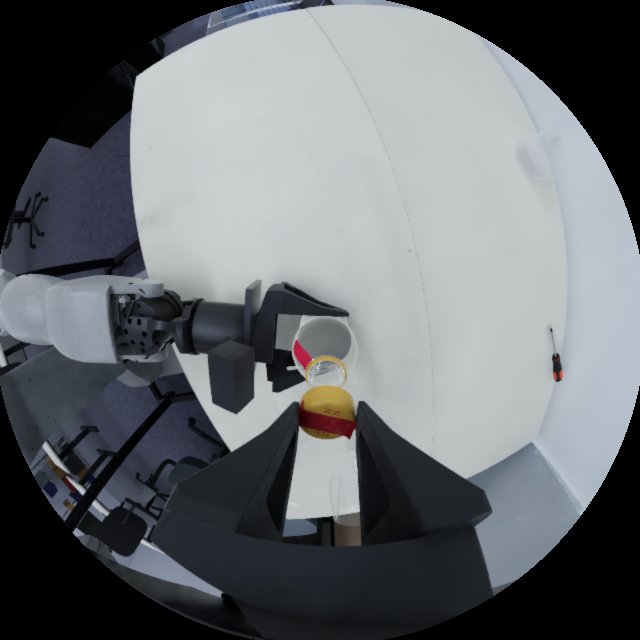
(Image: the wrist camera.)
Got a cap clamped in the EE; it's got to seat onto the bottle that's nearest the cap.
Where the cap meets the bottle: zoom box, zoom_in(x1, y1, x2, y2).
zoom_in(270, 310, 400, 440)
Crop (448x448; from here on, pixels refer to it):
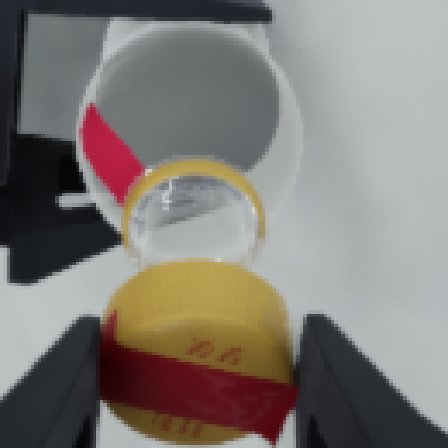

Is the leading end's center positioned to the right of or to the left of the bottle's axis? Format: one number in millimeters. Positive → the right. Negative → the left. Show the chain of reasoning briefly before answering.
Leading end at x=196, y=331, bottle at x=195, y=262
Gap along the axis ≈ 33.3 mm
Pushed straight on, it lands at x=193, y=226
Its miss has a component of 0.6 px to the left
Scale that way ≈ 5.08 px/mm
Offset = 0.6 / 5.08 = 0.1 mm
=> -0.1

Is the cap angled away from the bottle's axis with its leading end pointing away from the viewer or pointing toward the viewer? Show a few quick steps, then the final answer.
If it were straight, the cap would be seen about 38° from end-on
It's seen about 44° from end-on
Its rear end leans 44 - 38 = 6° away from the viewer, so its leading end points toward the viewer
=> toward

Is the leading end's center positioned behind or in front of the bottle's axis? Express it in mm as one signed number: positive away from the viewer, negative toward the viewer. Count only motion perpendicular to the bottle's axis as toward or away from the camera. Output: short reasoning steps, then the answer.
Leading end at x=196, y=331, bottle at x=195, y=262
Gap along the axis ≈ 33.3 mm
Pushed straight on, it lands at x=193, y=226
Its miss has a component of 35.8 px toward the viewer
Scale that way ≈ 4.26 px/mm
Offset = 35.8 / 4.26 = 8.4 mm
=> -8.4

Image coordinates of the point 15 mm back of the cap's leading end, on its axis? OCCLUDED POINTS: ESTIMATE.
x=195, y=401

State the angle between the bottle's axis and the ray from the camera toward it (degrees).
33 deg

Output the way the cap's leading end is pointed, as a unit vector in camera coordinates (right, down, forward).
[0.04, -0.37, 0.93]

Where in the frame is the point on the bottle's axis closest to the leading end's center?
x=198, y=370
